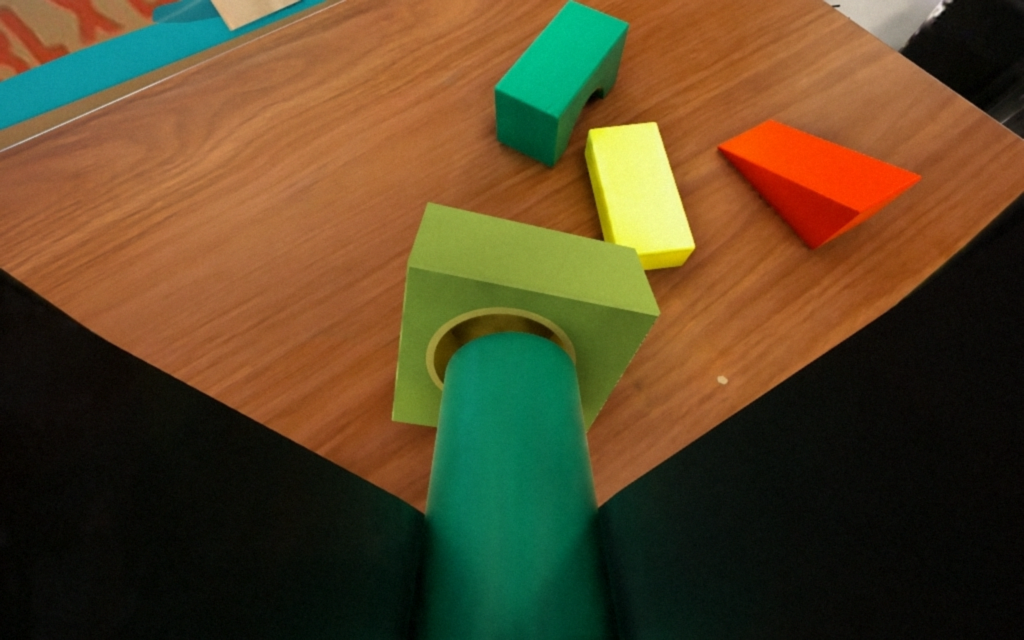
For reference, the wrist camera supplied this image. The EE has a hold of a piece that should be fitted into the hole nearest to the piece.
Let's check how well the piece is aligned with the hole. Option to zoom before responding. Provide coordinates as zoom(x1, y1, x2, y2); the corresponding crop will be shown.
zoom(230, 130, 740, 640)
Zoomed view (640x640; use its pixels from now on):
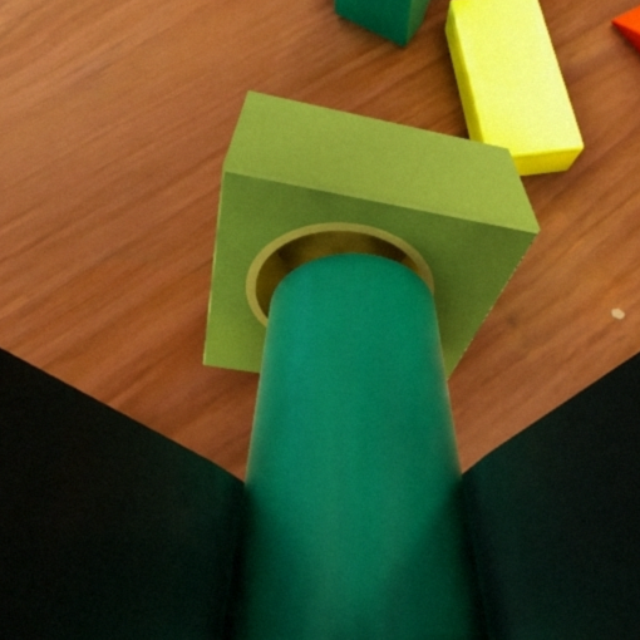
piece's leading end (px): (352, 309)
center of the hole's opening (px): (340, 295)
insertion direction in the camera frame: [0.01, -0.66, 0.75]
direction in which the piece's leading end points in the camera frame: [0.00, -0.67, 0.74]
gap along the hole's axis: 2 mm
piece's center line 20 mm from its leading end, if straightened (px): (351, 407)
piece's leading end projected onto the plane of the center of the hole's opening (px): (352, 303)
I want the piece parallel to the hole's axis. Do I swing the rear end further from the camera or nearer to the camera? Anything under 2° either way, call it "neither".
neither
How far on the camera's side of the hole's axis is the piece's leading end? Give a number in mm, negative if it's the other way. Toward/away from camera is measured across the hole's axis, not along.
-2
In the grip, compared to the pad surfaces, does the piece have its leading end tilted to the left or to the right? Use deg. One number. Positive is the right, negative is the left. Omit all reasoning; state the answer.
1
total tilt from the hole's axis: 1°
